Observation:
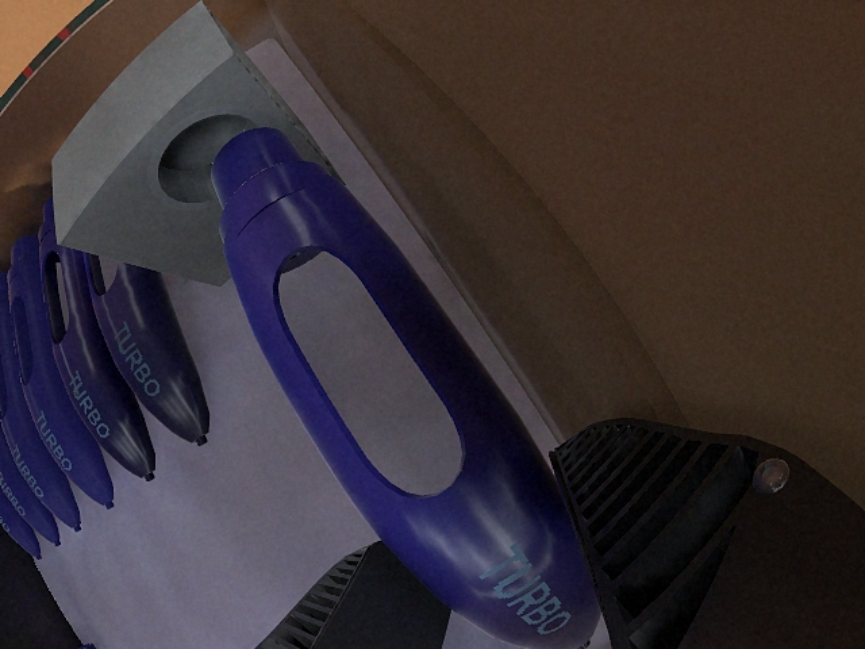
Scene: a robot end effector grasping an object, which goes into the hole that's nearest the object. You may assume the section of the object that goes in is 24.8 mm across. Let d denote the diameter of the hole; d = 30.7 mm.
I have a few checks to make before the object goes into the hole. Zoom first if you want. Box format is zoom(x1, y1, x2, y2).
zoom(80, 70, 500, 490)
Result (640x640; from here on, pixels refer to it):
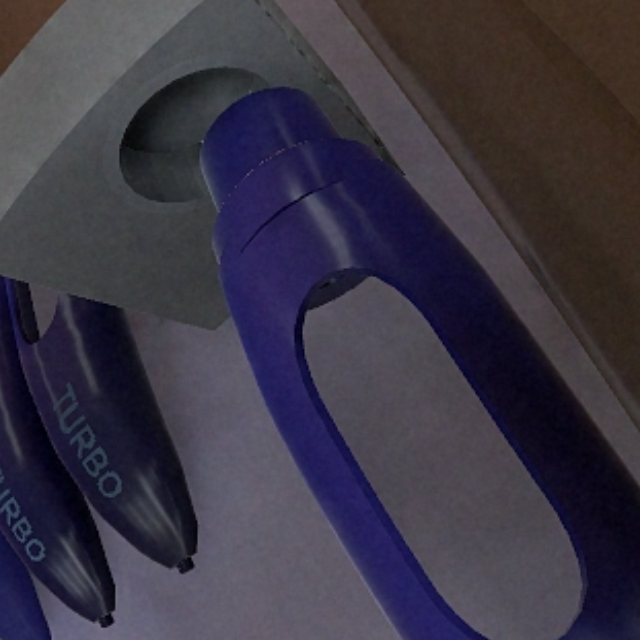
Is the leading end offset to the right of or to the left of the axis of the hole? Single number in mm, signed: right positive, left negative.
9.7
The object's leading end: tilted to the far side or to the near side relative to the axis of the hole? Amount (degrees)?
far side, 1 deg
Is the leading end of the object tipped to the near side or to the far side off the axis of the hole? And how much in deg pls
far side, 1 deg
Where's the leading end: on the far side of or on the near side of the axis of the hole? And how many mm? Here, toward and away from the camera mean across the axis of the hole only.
far side, 4.7 mm
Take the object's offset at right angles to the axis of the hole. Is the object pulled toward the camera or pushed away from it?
pushed
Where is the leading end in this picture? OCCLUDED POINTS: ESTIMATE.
(260, 138)
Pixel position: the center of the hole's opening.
(201, 139)
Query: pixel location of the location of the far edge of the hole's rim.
(227, 186)
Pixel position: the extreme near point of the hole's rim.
(170, 82)
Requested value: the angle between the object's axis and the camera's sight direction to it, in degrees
46 deg
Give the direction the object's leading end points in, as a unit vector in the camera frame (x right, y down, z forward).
[-0.56, -0.81, 0.15]
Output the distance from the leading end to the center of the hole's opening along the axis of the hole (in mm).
2.7 mm
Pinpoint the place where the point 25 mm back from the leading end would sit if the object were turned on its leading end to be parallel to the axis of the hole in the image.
(314, 236)
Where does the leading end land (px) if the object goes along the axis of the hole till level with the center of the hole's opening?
(255, 129)
